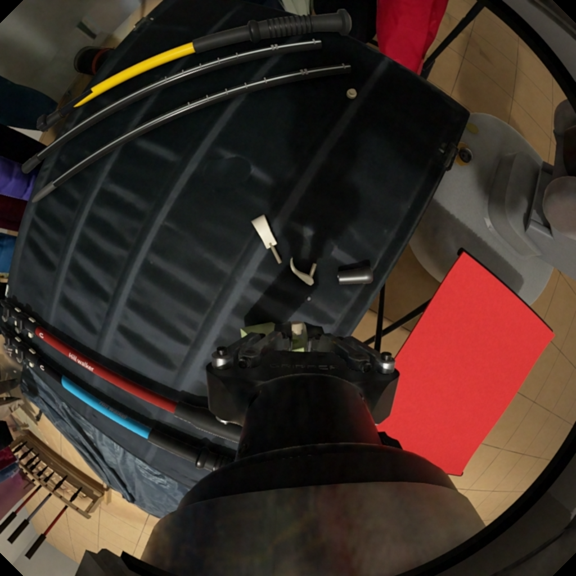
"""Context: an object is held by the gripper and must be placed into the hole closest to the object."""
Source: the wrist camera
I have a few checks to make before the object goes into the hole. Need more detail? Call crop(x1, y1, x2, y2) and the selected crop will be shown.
crop(250, 270, 350, 370)
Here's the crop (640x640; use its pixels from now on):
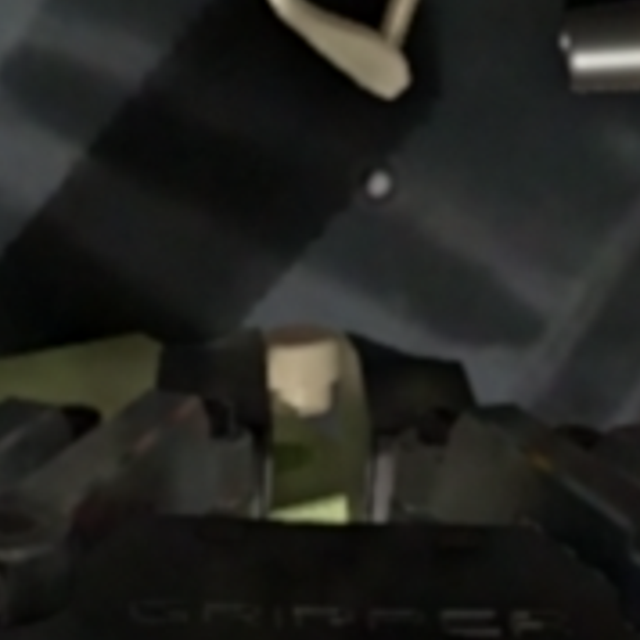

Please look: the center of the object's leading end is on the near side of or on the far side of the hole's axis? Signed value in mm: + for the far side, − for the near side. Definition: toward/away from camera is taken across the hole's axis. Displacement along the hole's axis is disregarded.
-2.3

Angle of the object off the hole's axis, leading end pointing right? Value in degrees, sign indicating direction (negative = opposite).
0
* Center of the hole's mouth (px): [271, 458]
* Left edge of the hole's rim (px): [222, 462]
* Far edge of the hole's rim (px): [270, 442]
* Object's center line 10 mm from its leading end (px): [296, 335]
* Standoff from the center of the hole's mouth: 7.9 mm
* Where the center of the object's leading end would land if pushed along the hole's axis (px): [306, 460]
